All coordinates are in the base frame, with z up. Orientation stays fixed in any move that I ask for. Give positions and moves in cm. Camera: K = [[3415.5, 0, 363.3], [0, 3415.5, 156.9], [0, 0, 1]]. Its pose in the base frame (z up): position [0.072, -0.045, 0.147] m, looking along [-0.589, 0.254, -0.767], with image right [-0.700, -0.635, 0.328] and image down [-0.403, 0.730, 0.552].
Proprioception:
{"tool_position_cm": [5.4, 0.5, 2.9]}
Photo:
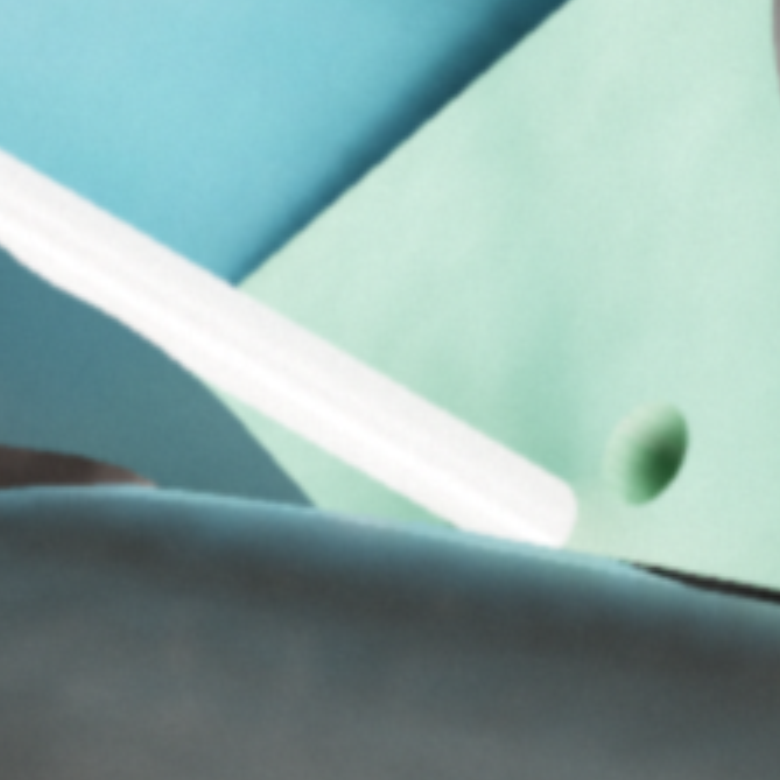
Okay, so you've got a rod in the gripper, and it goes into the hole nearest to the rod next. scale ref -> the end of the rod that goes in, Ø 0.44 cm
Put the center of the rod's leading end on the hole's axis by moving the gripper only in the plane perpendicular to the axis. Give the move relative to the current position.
[0.0, -0.6, 0.1]
